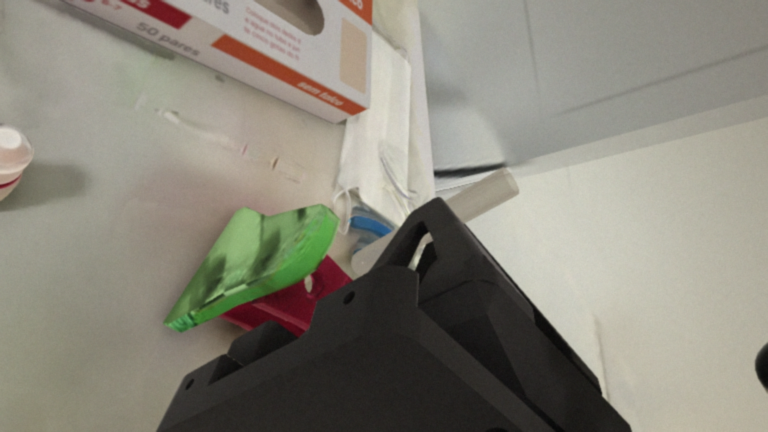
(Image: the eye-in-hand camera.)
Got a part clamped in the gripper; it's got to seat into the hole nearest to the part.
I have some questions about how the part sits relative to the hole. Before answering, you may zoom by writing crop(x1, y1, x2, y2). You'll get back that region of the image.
crop(240, 160, 430, 350)
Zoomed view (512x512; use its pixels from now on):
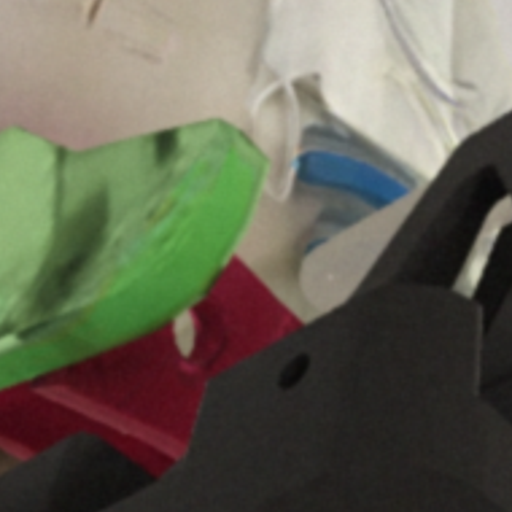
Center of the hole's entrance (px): [202, 327]
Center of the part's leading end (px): [309, 290]
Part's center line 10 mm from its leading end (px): [355, 265]
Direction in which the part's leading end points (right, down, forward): [-0.75, 0.46, 0.48]
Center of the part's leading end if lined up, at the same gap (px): [351, 306]
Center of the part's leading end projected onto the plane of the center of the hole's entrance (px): [159, 314]
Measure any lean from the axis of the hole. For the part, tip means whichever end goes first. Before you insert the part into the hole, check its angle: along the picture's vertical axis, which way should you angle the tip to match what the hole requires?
Up
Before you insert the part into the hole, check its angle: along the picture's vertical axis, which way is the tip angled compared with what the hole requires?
Down
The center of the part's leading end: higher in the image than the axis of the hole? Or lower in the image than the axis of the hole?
Higher
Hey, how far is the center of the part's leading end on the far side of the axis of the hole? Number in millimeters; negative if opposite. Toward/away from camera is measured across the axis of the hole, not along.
-9.5
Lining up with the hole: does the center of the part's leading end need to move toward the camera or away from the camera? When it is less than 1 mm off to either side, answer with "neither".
Away
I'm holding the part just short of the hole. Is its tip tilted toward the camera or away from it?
Toward the camera.
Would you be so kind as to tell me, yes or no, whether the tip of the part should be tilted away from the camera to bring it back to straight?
Yes
